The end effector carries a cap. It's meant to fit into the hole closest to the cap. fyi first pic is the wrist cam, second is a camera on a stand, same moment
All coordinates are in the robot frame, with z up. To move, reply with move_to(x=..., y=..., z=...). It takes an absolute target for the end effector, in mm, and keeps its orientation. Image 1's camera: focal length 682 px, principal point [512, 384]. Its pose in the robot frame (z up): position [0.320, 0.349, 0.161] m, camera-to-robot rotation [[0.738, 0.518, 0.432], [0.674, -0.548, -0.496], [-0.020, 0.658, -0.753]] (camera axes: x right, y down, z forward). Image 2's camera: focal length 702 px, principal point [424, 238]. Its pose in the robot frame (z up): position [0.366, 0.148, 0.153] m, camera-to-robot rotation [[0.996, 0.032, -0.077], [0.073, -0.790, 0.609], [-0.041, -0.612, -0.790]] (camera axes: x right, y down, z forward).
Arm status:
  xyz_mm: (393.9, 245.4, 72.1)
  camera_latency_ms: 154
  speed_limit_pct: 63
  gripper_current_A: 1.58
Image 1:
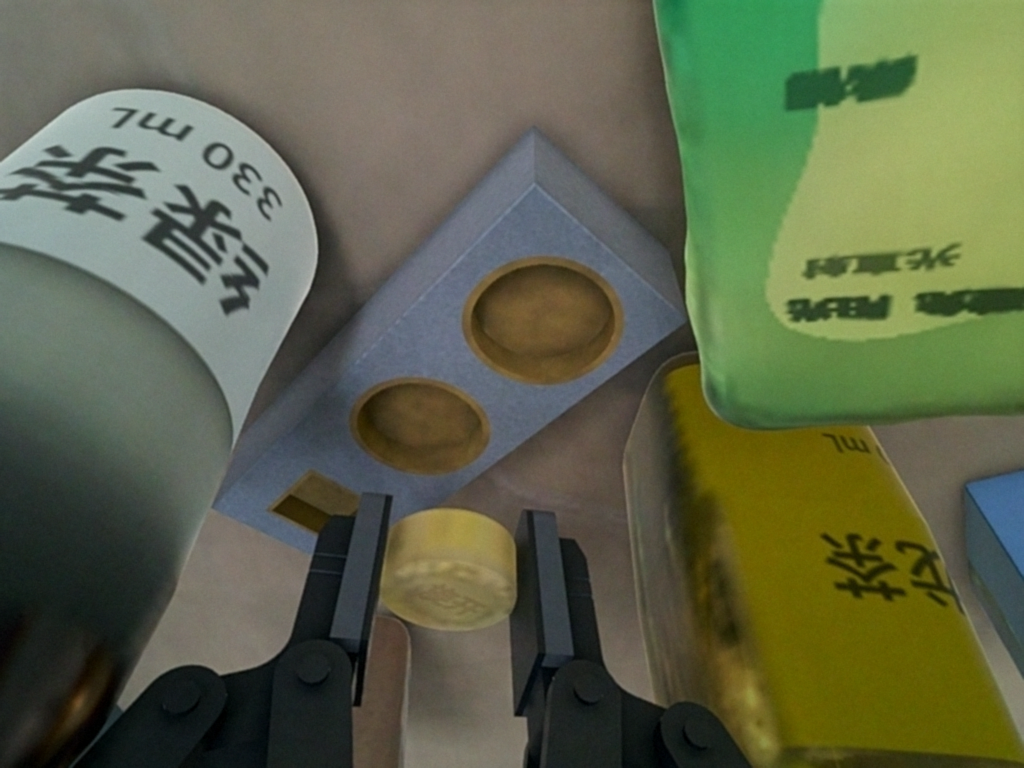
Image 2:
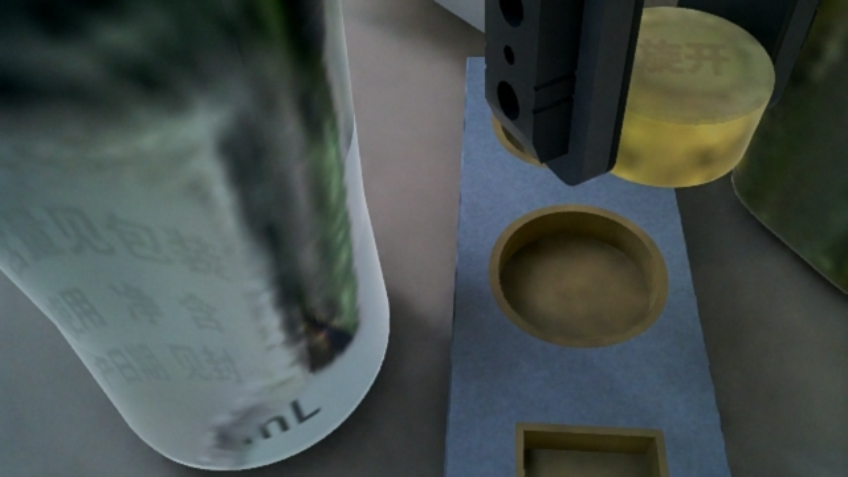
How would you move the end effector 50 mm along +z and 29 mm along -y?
move_to(x=393.9, y=216.4, z=122.1)

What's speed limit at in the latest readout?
63%
